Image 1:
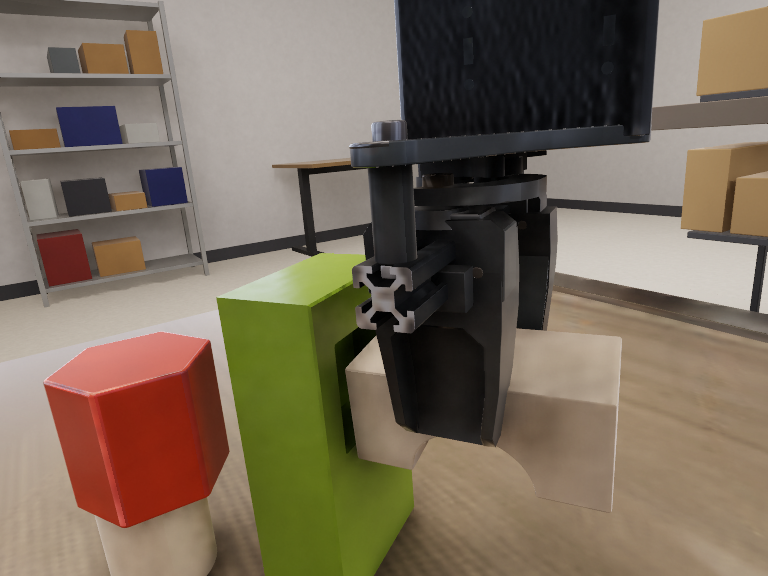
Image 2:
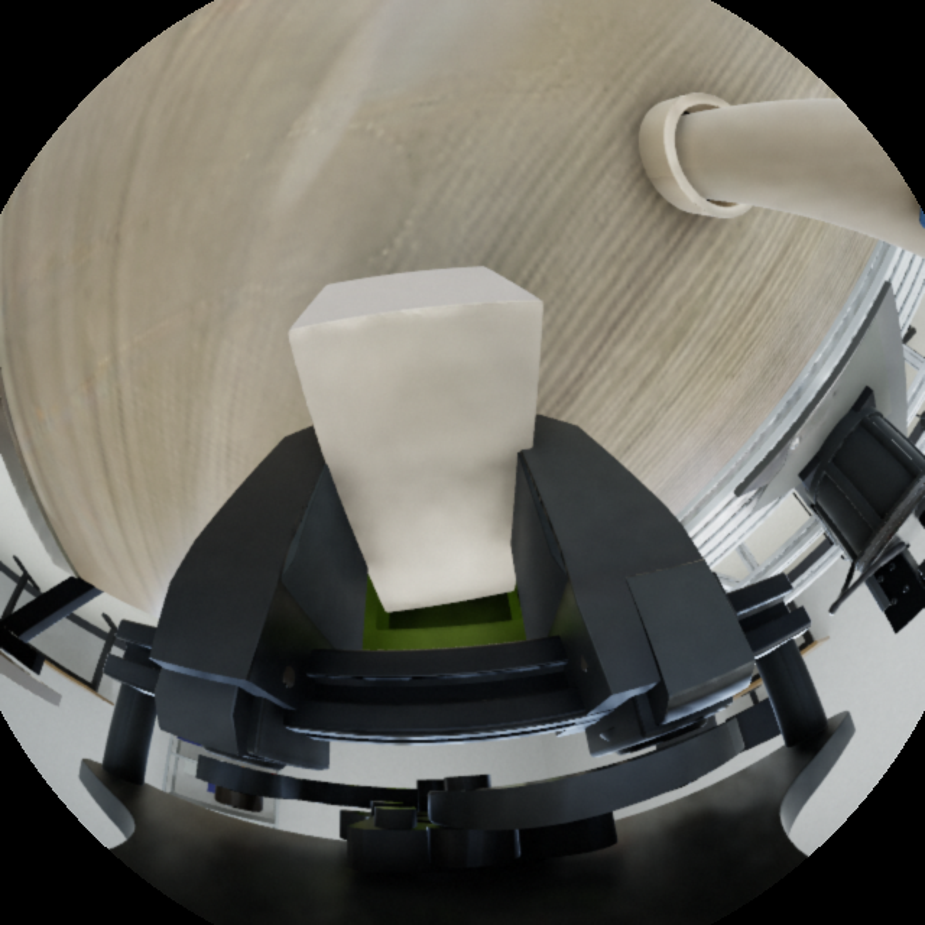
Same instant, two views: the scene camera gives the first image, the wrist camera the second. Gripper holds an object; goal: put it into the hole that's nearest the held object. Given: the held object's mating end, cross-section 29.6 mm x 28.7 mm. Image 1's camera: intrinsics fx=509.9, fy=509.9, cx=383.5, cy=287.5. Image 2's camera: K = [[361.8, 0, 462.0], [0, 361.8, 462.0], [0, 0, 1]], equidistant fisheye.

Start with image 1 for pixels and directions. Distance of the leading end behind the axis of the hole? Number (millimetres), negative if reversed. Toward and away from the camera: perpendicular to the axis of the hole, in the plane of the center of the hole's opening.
2.2
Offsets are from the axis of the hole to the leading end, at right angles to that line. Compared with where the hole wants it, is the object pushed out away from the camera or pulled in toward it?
Pushed out
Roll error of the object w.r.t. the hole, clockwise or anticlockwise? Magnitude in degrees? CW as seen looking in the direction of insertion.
6 degrees anticlockwise
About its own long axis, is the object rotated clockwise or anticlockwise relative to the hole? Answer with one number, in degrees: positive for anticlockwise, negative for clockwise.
6
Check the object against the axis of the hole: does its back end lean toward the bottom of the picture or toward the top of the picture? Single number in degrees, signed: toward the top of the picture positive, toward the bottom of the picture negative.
1
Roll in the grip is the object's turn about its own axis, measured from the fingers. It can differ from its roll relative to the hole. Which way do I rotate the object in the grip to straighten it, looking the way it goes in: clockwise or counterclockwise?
clockwise
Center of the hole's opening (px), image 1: [369, 374]
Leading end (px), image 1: [374, 384]
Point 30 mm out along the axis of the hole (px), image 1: [472, 390]
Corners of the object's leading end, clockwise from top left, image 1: [389, 317], [399, 398], [357, 459], [341, 367]
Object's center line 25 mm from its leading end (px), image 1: [458, 397]
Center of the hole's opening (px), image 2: [444, 568]
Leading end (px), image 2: [441, 555]
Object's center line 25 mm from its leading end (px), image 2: [431, 481]
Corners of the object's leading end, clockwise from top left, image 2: [381, 522], [486, 506], [515, 593], [386, 615]
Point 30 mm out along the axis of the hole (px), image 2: [434, 476]
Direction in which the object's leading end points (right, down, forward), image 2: [0.04, 0.77, 0.63]
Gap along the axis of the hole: 0.9 mm
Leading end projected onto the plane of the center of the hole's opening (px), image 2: [441, 557]
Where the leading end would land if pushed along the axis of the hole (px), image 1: [371, 384]
